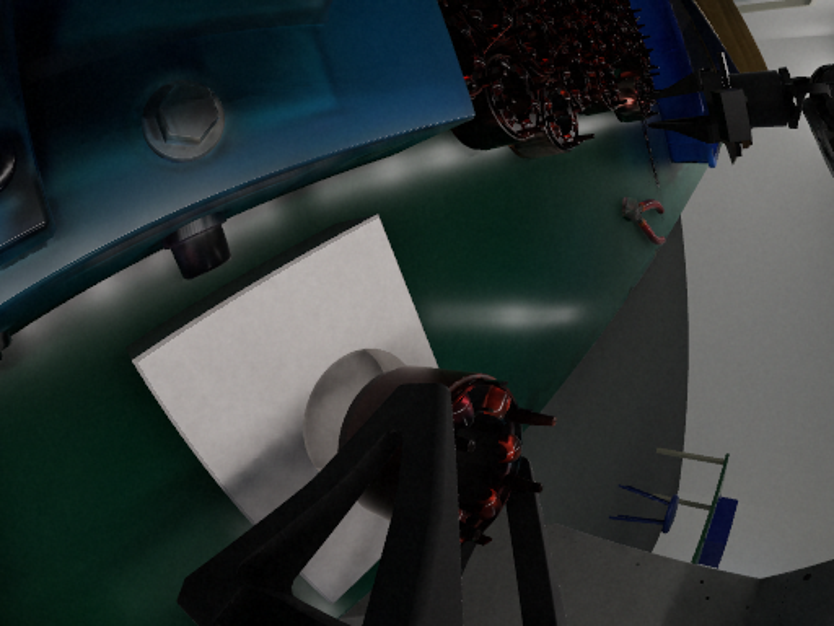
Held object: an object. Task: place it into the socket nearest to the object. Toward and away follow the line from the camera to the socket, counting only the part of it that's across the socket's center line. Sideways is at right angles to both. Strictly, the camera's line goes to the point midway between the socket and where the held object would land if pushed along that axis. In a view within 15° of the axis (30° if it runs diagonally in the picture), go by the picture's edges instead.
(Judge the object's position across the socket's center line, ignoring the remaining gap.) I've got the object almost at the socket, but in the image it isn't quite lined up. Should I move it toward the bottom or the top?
top
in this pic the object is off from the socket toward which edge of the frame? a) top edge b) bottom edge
b
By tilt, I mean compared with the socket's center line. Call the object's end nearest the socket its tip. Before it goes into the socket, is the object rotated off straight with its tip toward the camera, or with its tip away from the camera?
It's rotated with its tip toward the camera.
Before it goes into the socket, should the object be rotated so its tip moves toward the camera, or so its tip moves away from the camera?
It should be rotated so its tip moves away from the camera.
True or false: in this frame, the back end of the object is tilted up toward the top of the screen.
True
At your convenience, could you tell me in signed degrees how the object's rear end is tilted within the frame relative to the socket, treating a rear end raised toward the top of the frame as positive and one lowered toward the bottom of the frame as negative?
+4.0°
